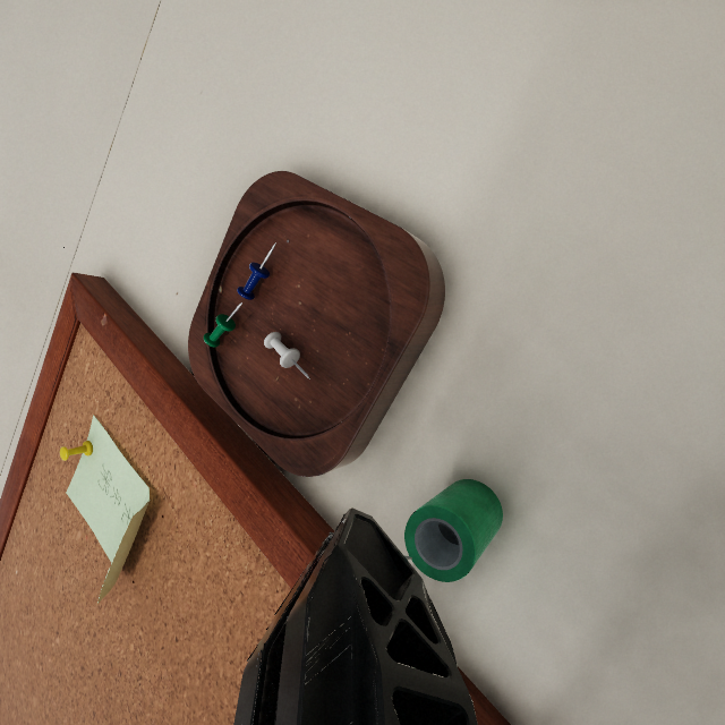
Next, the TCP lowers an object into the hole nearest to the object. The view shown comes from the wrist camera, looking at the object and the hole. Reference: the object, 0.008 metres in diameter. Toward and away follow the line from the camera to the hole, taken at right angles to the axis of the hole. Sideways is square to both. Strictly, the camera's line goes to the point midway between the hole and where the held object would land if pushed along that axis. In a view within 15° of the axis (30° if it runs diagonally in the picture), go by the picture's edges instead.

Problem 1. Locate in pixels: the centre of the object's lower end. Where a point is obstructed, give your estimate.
[412, 558]

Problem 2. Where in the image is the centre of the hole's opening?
[437, 543]

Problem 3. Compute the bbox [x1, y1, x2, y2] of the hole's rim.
[417, 521, 459, 566]

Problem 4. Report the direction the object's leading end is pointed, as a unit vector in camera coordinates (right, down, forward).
[0.76, 0.30, 0.58]

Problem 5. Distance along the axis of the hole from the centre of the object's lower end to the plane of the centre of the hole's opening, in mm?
4.0 mm

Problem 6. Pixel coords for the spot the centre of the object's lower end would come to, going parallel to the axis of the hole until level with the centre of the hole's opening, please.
[419, 551]

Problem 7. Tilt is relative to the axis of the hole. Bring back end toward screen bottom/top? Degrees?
Toward screen bottom, 27.5°

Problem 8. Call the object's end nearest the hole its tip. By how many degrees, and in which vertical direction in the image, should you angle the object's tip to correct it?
27.5° up

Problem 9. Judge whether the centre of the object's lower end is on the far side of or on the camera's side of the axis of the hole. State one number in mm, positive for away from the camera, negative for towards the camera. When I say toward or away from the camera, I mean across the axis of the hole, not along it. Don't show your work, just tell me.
5.7

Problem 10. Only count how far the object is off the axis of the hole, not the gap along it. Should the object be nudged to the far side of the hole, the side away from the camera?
No
